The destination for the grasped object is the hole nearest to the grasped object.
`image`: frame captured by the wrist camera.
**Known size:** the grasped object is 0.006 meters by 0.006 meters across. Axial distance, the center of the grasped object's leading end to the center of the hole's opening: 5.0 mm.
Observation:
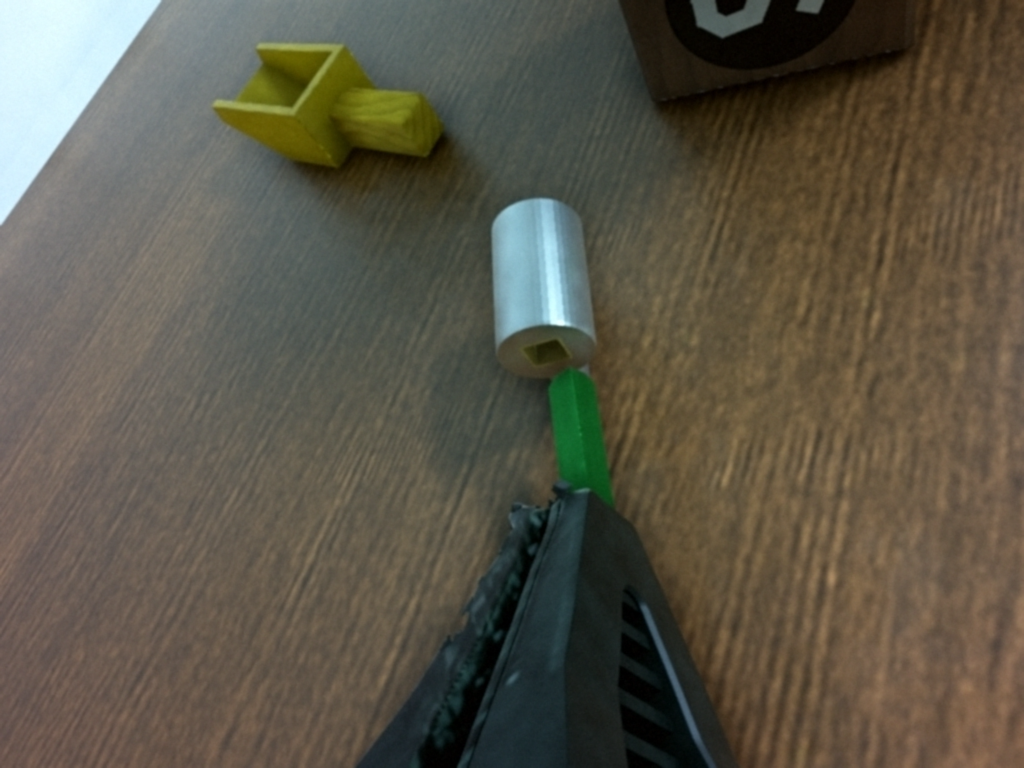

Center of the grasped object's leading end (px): x=569, y=373
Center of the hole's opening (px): x=546, y=352
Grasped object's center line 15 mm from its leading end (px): x=580, y=450
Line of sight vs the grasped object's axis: 60 degrees
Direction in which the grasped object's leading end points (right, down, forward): [-0.08, -0.86, 0.50]
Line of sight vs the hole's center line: 57 degrees
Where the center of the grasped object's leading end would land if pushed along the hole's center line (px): x=567, y=350
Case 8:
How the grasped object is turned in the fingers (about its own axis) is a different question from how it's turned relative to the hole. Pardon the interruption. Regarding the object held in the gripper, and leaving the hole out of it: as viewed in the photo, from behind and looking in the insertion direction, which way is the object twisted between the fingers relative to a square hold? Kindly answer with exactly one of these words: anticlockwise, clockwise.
anticlockwise
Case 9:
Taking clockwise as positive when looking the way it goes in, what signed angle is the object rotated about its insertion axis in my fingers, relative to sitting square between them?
-12°
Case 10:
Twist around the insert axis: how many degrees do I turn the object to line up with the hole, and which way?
27°, clockwise
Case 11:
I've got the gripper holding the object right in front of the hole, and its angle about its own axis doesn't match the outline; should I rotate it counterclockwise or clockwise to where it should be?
Rotate it 27° clockwise.
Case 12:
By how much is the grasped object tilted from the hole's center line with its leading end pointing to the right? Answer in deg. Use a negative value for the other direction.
-2
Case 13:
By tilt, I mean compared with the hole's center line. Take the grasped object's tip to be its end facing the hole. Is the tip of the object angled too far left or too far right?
Too far left
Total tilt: 2 degrees
